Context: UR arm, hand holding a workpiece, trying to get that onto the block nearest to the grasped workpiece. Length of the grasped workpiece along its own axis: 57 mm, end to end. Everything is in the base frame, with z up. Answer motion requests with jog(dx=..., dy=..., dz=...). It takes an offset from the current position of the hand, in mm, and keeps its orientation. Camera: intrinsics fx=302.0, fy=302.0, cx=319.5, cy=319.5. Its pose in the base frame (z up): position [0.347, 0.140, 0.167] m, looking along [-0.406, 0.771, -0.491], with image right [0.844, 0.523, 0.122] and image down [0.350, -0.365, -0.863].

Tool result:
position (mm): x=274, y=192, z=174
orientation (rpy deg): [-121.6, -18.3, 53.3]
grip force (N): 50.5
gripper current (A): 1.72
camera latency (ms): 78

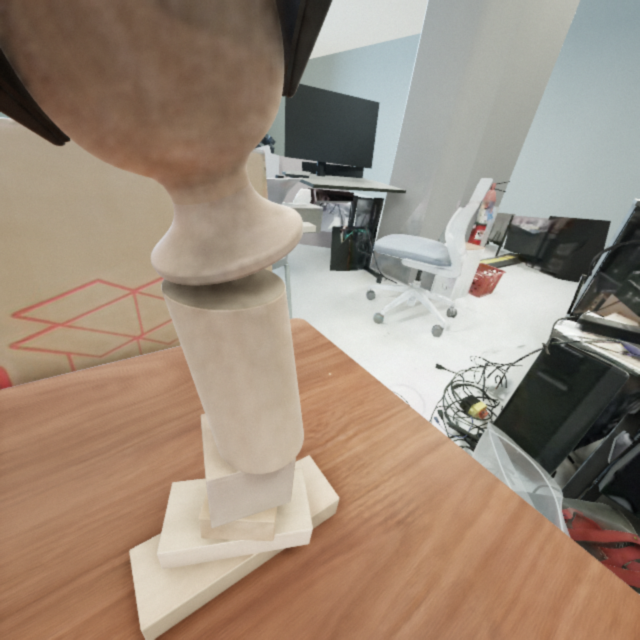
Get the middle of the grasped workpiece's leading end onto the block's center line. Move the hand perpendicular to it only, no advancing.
jog(dx=5, dy=-7, dz=0)
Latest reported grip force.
50.5 N
